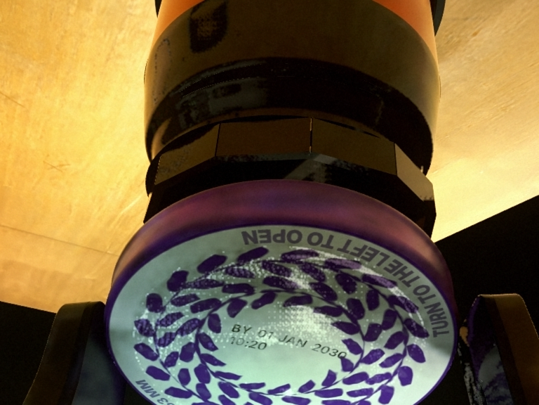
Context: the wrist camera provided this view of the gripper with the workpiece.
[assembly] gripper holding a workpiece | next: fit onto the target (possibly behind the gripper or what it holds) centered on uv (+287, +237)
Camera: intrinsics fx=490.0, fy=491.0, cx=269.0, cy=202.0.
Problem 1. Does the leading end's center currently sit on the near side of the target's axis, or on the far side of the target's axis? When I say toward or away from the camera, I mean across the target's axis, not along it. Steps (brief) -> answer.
Leading end at (280, 315), target at (287, 237)
Gap along the axis ≈ 15.9 mm
Pushed straight on, it lands at (284, 243)
Its miss has a component of 6.0 px to the far side
Scale that way ≈ 2.1 px/mm
Offset = 6.0 / 2.1 = 2.9 mm
So: Far side

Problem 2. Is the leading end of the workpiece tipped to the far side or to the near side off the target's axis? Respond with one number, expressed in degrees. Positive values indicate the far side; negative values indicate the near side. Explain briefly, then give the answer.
If it were straight, the workpiece would be seen about 72° from end-on
It's seen about 50° from end-on
Its rear end leans 72 - 50 = 22° to the near side, so its leading end points to the far side
So: +22

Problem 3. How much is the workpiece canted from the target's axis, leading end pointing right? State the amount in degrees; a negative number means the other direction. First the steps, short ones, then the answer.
Leading end at (280, 315)
10 mm back along its center line: (279, 358)
If it were straight, that would be at (277, 366)
The difference has a component of 1.6 px right
At about 5.36 px/mm, that's 1.6 / 5.36 = 0.3 mm
Its rear end leans asin(0.3 / 10) = 2° that way, so its leading end points left
So: -2
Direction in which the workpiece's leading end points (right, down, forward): [0.03, -0.60, 0.80]
